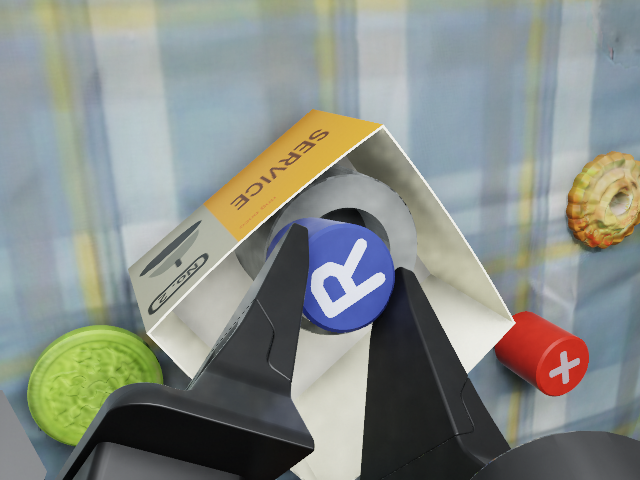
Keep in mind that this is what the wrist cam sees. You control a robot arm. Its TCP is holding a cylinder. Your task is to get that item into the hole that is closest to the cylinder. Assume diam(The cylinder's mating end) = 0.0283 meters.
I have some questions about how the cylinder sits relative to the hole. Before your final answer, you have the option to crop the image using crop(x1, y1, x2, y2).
crop(190, 140, 470, 420)
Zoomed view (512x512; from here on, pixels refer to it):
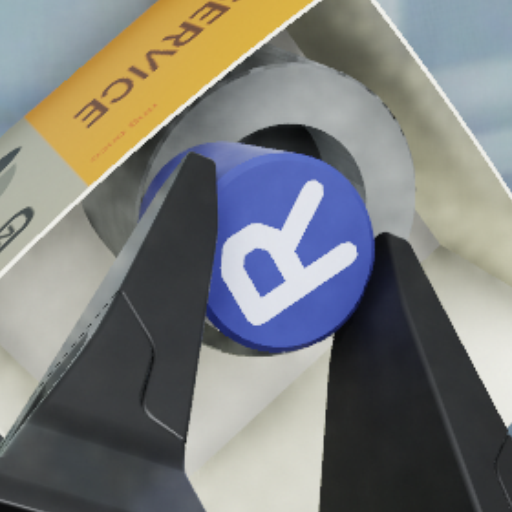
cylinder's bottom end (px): (220, 227)
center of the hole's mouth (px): (282, 215)
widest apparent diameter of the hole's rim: 187 px
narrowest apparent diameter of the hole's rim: 164 px
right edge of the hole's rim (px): (367, 205)
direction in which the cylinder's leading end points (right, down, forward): [-0.32, -0.10, 0.94]
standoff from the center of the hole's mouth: 5.6 mm
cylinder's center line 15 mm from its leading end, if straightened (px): (255, 257)
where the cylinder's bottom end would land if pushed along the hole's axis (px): (208, 217)

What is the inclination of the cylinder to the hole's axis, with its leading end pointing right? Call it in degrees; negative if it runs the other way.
2.4

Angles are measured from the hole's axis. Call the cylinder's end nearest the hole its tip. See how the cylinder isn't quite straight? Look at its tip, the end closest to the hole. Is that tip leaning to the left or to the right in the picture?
Right

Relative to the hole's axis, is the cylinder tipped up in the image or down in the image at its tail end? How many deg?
up, 10.1°

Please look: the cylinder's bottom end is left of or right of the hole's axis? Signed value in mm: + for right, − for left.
-13.5

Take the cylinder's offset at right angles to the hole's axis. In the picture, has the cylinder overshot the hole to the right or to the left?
It has overshot to the left.
